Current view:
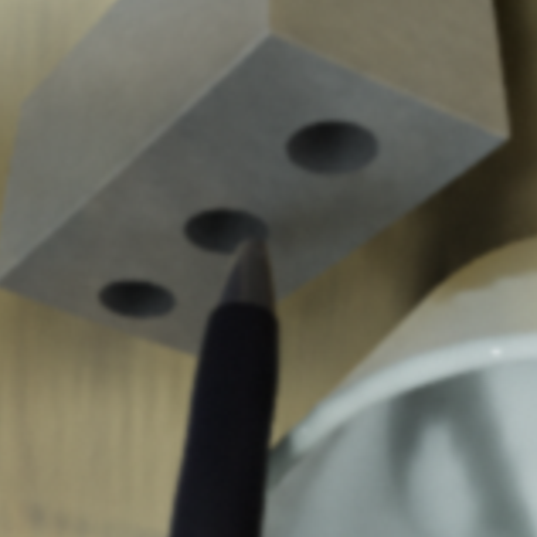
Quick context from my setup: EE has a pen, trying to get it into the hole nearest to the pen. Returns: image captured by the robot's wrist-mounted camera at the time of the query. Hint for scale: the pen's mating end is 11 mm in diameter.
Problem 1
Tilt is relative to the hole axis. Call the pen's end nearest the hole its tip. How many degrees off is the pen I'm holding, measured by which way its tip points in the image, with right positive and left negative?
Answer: 5°
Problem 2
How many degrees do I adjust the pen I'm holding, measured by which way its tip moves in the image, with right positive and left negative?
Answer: -5°
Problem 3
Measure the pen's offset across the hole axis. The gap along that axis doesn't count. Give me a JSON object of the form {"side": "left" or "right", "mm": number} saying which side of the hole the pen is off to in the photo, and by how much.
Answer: {"side": "right", "mm": 4}
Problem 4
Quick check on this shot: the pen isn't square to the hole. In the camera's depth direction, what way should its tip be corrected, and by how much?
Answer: Toward the camera, 8°
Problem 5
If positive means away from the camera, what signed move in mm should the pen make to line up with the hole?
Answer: -2 mm
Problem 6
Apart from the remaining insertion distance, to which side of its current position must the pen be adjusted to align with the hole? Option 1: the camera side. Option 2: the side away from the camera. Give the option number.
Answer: 1
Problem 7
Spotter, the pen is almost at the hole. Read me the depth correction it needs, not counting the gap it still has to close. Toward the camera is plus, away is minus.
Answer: +2 mm
